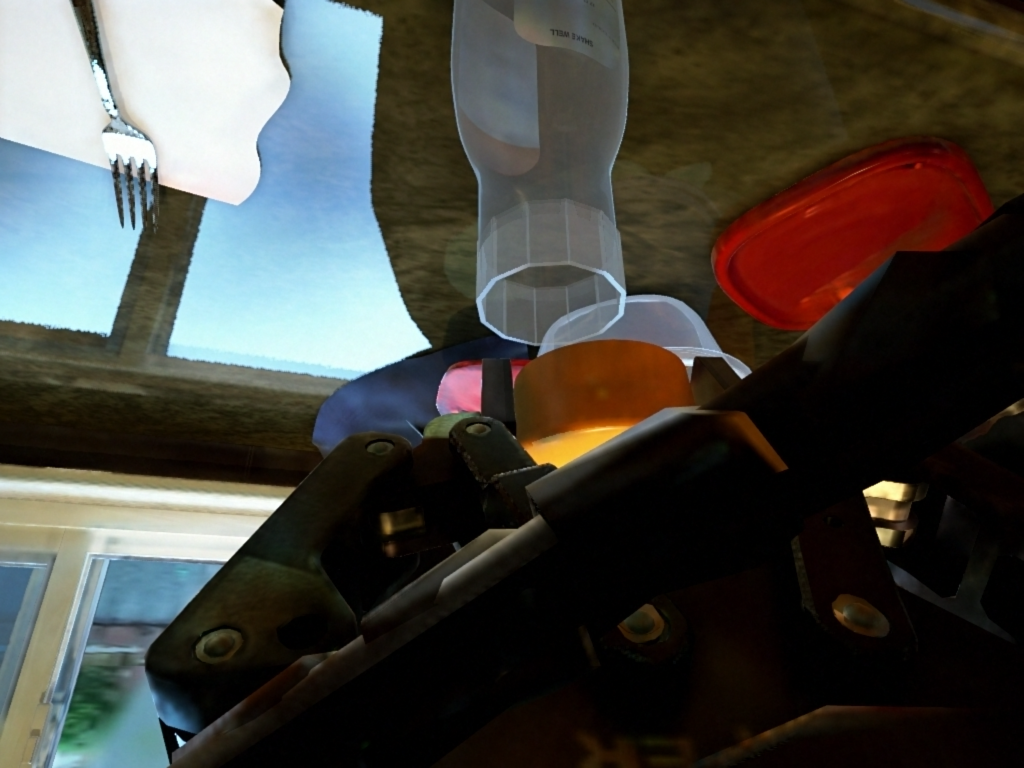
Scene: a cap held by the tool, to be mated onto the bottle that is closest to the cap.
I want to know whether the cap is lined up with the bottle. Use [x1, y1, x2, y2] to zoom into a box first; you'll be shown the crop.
[410, 190, 790, 570]
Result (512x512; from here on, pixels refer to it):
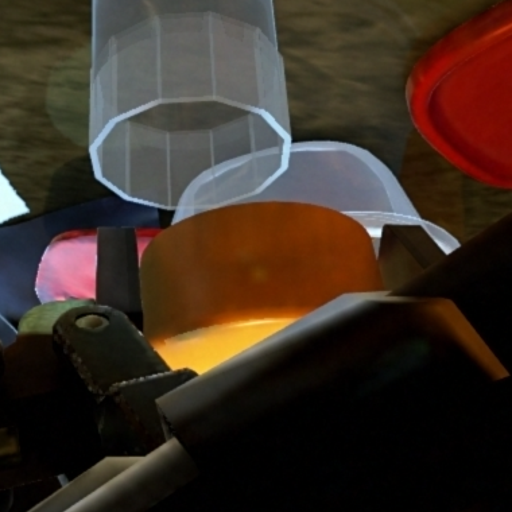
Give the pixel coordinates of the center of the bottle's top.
(190, 157)
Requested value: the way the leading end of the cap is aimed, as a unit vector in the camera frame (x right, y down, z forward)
[-0.03, -0.89, 0.45]
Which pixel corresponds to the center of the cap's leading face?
(255, 259)
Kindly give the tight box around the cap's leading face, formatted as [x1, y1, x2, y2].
[140, 200, 372, 306]
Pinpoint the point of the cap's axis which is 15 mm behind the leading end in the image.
(262, 330)
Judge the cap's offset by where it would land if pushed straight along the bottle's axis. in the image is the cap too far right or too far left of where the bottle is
too far right
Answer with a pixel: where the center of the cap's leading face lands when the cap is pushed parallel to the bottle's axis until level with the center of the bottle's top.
(247, 169)
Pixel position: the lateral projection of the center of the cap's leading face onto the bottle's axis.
(194, 249)
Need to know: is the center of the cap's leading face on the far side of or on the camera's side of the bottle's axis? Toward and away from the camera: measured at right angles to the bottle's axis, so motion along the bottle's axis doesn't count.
far side
